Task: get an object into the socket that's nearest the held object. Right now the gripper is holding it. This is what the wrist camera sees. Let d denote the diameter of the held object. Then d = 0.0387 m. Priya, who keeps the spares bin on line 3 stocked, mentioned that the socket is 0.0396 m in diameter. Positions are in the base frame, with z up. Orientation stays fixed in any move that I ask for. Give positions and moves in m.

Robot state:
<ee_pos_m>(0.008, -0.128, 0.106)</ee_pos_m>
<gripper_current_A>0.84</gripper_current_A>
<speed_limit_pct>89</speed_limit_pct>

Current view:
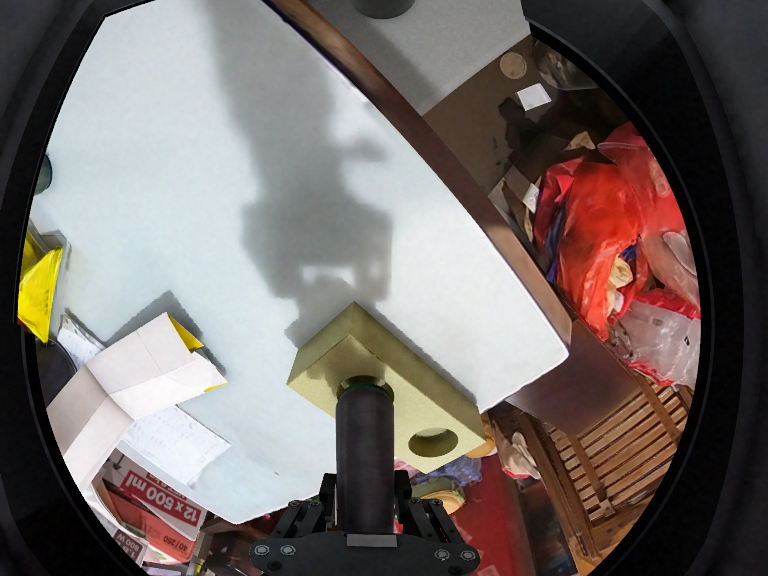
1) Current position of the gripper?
(0.008, -0.128, 0.106)

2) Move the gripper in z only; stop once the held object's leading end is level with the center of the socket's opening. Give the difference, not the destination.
(0.000, 0.000, -0.003)

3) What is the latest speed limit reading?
89%
